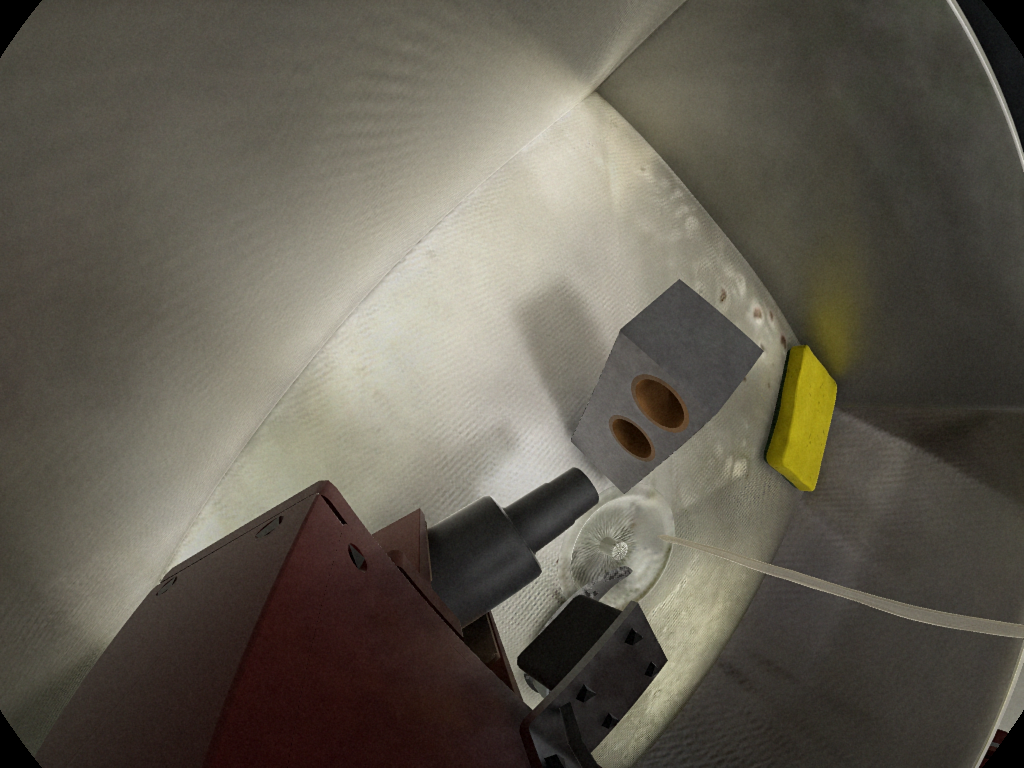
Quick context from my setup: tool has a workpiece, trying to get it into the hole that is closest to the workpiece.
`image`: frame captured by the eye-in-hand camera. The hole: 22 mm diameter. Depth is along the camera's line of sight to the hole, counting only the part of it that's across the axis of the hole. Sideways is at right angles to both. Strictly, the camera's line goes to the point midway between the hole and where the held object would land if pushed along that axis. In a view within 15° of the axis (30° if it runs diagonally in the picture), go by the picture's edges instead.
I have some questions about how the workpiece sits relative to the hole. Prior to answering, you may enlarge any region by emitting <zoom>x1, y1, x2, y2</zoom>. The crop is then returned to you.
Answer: <zoom>420, 350, 750, 680</zoom>
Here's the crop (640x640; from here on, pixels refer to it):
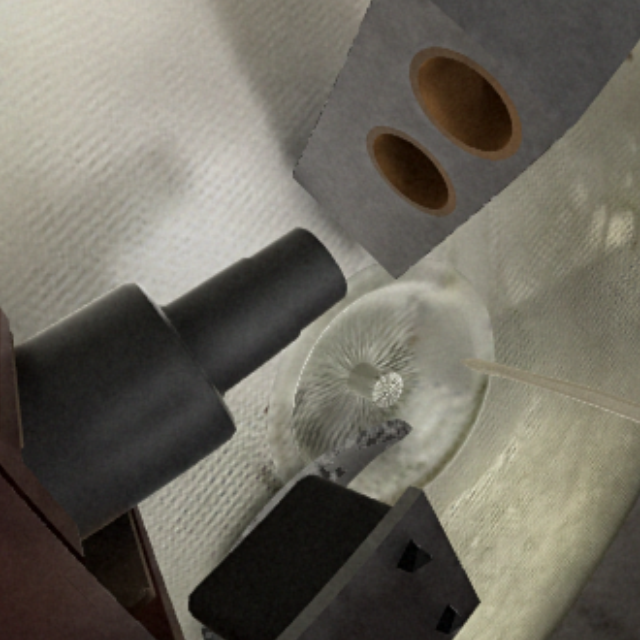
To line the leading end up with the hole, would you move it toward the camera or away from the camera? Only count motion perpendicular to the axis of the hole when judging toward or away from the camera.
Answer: away
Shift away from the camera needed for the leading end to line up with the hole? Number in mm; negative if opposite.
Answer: 8
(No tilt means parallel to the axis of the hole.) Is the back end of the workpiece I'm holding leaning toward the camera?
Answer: No.
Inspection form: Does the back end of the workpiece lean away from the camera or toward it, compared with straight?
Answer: The back end leans 4° away from the camera.
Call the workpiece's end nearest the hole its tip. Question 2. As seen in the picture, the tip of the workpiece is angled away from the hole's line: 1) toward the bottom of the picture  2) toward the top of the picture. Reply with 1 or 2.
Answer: 1
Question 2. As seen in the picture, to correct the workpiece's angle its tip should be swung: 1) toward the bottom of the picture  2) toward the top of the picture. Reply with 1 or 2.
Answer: 2
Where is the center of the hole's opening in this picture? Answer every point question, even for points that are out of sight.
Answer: (410, 172)
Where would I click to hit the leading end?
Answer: (322, 259)
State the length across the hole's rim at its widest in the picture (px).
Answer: 97 px
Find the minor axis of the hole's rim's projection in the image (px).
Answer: 44 px
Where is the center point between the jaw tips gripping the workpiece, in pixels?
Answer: (19, 428)
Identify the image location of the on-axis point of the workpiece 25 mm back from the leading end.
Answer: (219, 332)
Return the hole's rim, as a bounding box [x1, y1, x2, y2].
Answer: [373, 133, 448, 209]
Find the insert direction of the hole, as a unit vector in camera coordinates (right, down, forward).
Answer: [0.74, -0.58, 0.34]
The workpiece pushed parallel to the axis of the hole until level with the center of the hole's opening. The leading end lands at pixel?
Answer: (423, 160)
